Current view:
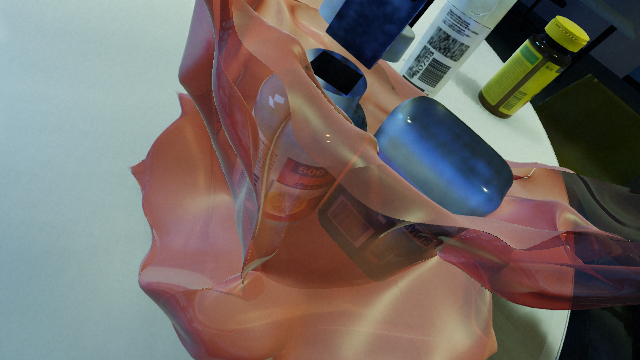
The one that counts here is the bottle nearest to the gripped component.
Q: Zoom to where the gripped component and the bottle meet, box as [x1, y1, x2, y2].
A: [280, 0, 440, 160]
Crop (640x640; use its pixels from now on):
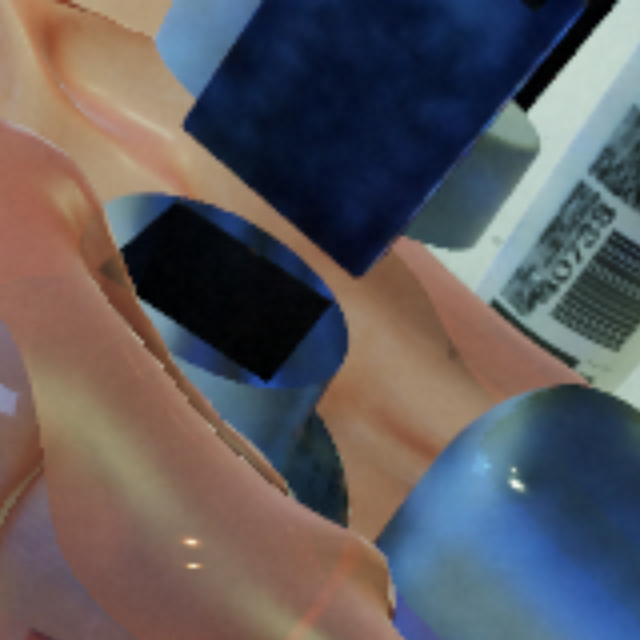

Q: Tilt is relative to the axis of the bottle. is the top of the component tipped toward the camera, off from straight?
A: no

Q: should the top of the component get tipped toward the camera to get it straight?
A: yes

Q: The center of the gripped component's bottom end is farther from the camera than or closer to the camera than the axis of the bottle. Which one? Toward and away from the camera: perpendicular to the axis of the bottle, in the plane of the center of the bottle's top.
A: farther

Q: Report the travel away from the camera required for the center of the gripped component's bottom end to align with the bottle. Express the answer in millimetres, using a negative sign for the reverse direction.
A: -10.1
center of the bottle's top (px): (220, 286)
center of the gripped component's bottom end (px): (321, 136)
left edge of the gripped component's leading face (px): (159, 30)
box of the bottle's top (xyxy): [85, 192, 347, 389]
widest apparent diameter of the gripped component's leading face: 383 px
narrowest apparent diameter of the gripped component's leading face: 87 px
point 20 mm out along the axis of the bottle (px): (305, 119)
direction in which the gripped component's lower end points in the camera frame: [-0.47, 0.67, 0.58]
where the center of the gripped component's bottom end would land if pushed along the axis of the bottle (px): (260, 254)
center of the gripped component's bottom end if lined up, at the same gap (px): (281, 165)
